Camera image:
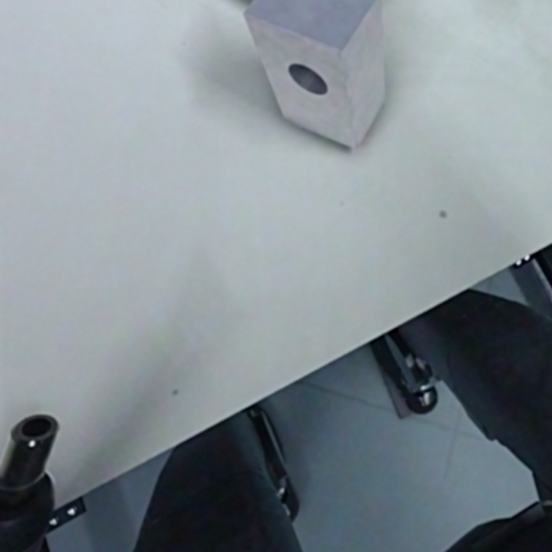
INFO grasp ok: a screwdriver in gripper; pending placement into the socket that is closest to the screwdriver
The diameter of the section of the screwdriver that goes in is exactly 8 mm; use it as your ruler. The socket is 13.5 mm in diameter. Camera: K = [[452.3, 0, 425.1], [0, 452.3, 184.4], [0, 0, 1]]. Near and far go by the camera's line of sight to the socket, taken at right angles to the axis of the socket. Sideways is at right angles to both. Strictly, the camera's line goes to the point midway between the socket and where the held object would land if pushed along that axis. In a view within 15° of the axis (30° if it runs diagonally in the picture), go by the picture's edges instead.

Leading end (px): (36, 427)
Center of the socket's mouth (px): (308, 79)
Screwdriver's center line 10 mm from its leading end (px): (22, 466)
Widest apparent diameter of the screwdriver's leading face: 51 px
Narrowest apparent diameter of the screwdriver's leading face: 30 px
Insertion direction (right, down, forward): [0.39, -0.83, 0.41]
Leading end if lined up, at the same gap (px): (74, 429)
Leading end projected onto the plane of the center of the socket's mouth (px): (295, 58)
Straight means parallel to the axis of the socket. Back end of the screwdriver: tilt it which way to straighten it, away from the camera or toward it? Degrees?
Toward the camera, 32°
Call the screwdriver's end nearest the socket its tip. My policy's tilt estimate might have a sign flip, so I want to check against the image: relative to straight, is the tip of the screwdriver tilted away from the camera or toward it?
The tip is tilted toward the camera.
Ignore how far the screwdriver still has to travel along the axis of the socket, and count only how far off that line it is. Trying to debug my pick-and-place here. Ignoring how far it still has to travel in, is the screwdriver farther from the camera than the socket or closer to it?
Closer
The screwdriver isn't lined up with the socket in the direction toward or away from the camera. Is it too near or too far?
Too near
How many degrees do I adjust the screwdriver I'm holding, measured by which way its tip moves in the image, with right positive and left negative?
11°
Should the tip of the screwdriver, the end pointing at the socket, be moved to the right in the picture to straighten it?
Yes
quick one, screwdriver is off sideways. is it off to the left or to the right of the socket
to the left
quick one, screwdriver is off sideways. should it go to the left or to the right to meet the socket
to the right
